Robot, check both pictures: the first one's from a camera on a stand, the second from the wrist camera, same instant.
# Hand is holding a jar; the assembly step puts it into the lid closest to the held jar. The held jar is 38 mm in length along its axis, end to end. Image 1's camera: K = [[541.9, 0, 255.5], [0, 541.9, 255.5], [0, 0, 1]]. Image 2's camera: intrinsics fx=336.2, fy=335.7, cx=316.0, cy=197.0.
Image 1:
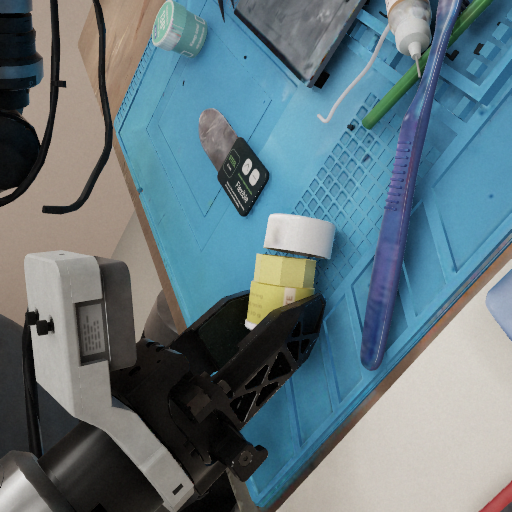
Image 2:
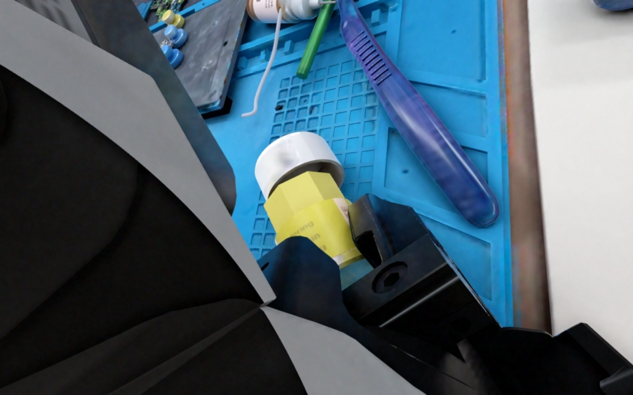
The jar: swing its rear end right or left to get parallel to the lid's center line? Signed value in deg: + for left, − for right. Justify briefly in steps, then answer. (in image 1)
Leading end at (286, 256)
20 mm back along its center line: (281, 295)
If it were straight, that would be at (279, 295)
The difference has a component of 2.0 px right
At about 1.96 px/mm, that's 2.0 / 1.96 = 1.0 mm
Its rear end leans asin(1.0 / 20) = 3° that way, so its leading end points left
=> 3
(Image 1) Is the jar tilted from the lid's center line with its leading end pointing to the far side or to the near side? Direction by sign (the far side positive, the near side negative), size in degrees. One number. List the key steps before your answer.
If it were straight, the jar would be seen about 88° from end-on
It's seen about 91° from end-on
Its rear end leans 91 - 88 = 3° to the far side, so its leading end points to the near side
=> -3
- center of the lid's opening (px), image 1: (296, 253)
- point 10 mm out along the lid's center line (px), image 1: (293, 272)
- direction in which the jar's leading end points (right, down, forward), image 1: [0.12, -0.99, -0.03]
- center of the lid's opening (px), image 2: (307, 190)
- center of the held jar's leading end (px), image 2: (299, 196)
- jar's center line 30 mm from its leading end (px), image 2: (333, 260)
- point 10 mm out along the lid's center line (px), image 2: (317, 208)
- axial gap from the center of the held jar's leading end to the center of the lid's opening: 2.8 mm
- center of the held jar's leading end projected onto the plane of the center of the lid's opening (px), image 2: (296, 191)
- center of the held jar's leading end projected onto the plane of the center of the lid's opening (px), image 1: (287, 251)
